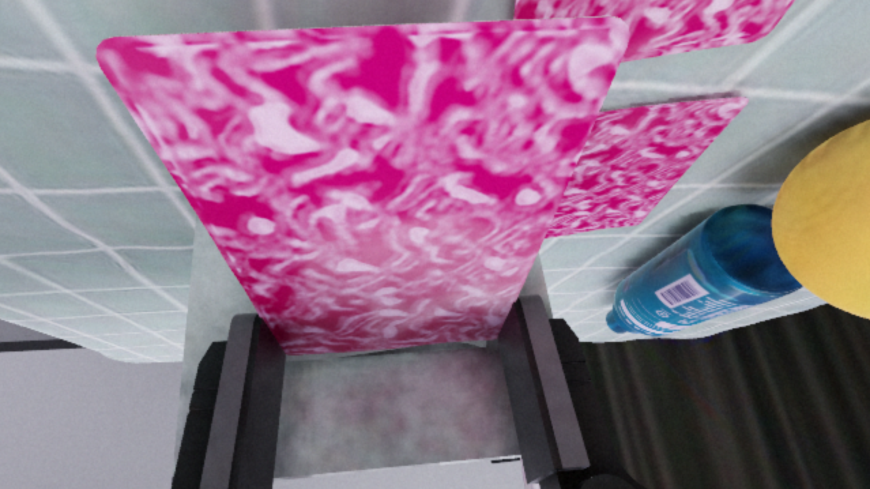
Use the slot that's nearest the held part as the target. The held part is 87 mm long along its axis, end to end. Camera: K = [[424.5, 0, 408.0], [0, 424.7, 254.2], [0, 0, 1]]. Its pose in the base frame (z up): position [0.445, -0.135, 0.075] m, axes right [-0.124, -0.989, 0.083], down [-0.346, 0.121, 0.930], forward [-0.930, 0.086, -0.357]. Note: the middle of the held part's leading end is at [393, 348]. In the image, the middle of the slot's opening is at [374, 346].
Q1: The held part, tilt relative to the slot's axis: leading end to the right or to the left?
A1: Left
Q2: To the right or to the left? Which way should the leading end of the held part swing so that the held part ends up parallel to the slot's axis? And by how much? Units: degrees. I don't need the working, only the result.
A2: Right, 6.8 deg
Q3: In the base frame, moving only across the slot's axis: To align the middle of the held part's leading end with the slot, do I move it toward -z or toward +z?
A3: -z
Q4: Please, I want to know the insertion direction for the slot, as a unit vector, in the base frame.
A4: [-1.00, 0.00, 0.00]
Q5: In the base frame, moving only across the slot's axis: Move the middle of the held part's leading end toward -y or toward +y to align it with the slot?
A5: +y
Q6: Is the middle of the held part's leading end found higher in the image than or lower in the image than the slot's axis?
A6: Lower
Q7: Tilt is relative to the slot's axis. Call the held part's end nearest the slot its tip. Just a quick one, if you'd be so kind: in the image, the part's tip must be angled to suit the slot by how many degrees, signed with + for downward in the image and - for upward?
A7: -13.5°
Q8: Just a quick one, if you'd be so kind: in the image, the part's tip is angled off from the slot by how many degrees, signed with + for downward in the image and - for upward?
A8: +13.5°
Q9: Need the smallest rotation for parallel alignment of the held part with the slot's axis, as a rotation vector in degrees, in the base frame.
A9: [0, -13, 8]
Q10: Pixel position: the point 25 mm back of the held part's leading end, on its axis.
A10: [389, 305]
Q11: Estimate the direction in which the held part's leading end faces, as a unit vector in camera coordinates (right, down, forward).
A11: [0.00, 0.56, 0.83]
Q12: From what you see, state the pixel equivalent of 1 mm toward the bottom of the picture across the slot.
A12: 3.6
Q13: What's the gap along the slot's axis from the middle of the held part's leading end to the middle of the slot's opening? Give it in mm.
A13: Can't tell exactly from nearly end-on: roughly 2 to 16 mm. A side view would help.
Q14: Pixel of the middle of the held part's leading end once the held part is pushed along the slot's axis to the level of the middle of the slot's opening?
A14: [395, 350]
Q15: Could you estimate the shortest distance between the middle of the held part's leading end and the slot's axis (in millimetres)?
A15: 6.0 mm
